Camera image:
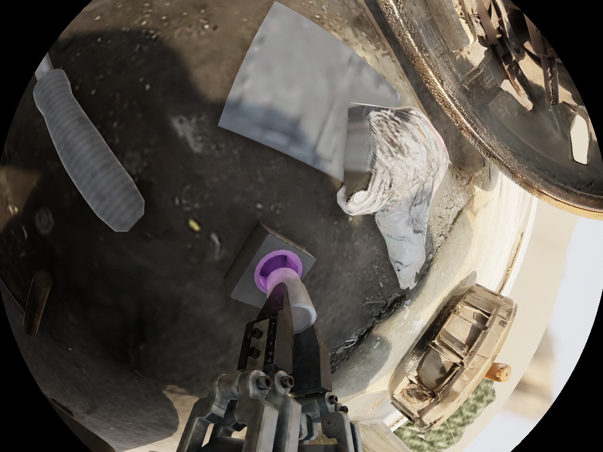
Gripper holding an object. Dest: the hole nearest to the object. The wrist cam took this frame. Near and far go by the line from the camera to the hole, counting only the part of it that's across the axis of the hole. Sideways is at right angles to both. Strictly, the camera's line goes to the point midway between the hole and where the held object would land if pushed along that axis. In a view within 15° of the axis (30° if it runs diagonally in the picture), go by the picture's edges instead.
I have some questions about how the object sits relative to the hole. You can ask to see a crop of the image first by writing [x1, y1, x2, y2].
[240, 230, 350, 340]
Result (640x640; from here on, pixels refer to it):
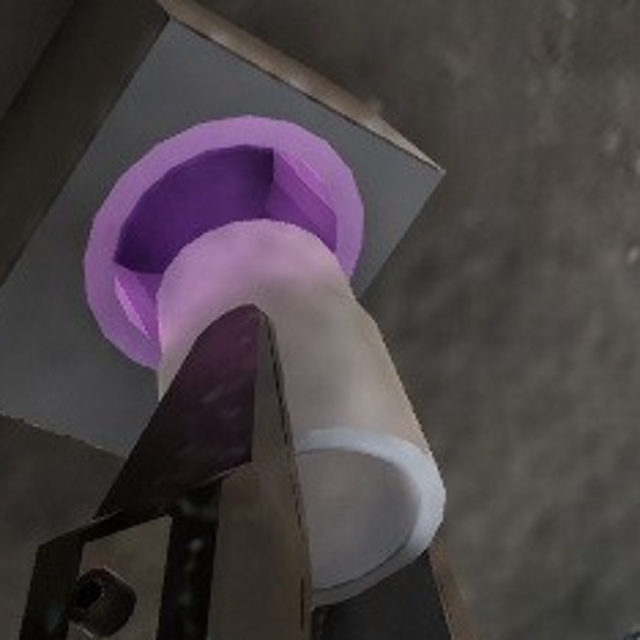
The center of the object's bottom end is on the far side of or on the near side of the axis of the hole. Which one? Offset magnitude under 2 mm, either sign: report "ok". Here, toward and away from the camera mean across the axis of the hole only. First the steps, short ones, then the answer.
Leading end at (250, 298), hole at (228, 254)
Gap along the axis ≈ 6.9 mm
Pushed straight in, it lands at (232, 273)
Its miss has a component of 17.4 px to the far side
Scale that way ≈ 6.22 px/mm
Offset = 17.4 / 6.22 = 2.8 mm
=> Far side
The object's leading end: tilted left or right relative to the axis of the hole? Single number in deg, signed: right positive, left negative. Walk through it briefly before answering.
Leading end at (250, 298)
30 mm back along its center line: (297, 459)
If it were straight, that would be at (352, 434)
The difference has a component of 58.6 px left
At about 9.26 px/mm, that's 58.6 / 9.26 = 6.3 mm
Its rear end leans asin(6.3 / 30) = 12° that way, so its leading end points right
=> 12
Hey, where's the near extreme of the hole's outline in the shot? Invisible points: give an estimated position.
(168, 169)
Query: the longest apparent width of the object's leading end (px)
190 px
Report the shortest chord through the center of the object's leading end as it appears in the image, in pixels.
150 px
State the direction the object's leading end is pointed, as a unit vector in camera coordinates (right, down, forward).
[-0.24, -0.36, 0.90]
